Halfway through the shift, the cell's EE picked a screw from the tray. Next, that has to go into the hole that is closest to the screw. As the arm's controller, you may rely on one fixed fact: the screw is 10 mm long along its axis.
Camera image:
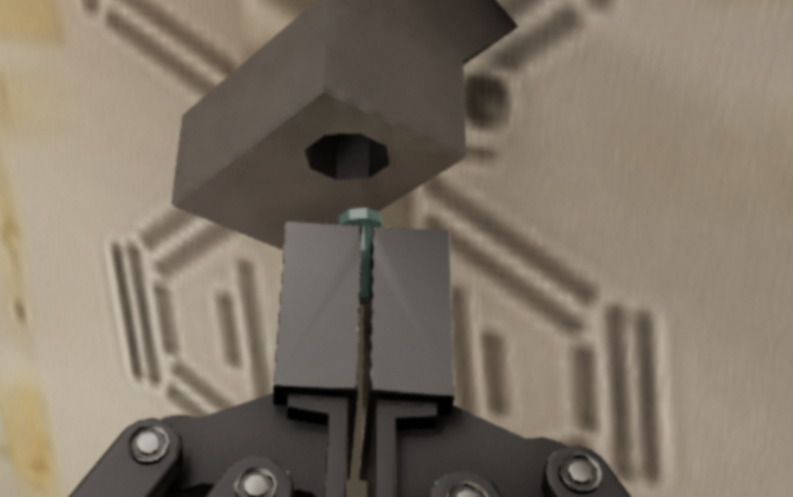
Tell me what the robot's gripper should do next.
Swing the screw's tail end 4° to the left and 5° toward the viewer, pivoting on its leading end. Then guide it straight in.
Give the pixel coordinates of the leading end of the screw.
(360, 214)
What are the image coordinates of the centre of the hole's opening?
(347, 157)
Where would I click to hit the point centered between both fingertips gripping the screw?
(362, 244)
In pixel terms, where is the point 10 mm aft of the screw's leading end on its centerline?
(364, 300)
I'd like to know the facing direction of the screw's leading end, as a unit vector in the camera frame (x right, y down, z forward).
[0.00, -0.87, 0.50]
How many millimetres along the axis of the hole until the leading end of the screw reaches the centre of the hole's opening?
7.2 mm
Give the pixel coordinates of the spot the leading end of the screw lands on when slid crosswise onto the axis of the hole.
(345, 212)
